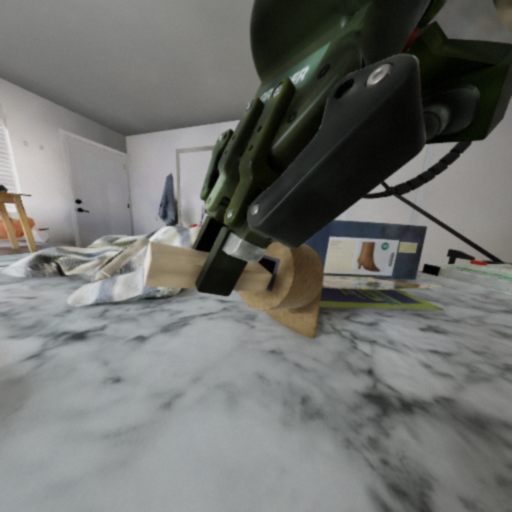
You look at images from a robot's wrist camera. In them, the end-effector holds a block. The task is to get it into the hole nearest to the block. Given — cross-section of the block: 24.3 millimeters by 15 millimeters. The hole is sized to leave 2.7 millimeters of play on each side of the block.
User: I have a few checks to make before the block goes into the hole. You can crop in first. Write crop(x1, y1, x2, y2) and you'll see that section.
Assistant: crop(140, 210, 320, 390)
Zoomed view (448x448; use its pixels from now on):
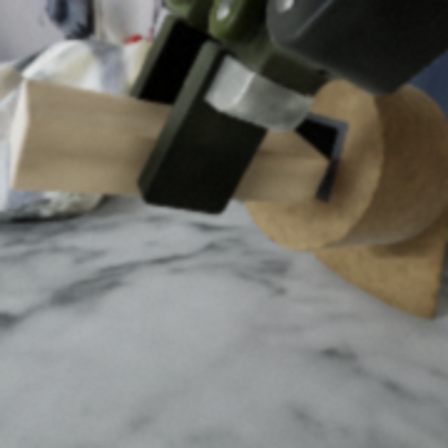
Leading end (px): (300, 163)
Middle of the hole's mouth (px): (297, 147)
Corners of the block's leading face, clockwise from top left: (289, 125), (331, 161), (311, 205), (273, 164)
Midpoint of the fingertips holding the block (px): (163, 170)
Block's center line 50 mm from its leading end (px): (144, 144)
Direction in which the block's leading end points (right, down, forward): [0.79, 0.16, 0.59]
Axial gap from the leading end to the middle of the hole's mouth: 3 mm
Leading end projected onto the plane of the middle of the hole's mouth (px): (307, 163)
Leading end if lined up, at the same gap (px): (290, 146)
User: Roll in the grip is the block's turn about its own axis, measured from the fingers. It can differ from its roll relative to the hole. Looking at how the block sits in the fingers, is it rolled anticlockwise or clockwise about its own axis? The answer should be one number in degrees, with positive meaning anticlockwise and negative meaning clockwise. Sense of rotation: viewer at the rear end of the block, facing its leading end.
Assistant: -0.3
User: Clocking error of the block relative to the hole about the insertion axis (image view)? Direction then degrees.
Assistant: CW 13.3 deg
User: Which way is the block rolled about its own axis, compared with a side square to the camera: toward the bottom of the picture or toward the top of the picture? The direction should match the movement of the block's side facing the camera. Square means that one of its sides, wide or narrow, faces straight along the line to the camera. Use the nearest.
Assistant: Down
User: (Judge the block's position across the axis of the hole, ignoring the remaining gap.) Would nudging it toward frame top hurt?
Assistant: No
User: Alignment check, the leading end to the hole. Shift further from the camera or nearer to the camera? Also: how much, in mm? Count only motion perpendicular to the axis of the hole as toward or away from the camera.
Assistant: Further, 5 mm
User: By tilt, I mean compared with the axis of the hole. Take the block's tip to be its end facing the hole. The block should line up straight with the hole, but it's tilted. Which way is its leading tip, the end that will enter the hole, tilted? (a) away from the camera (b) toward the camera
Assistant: b
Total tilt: 7.4°
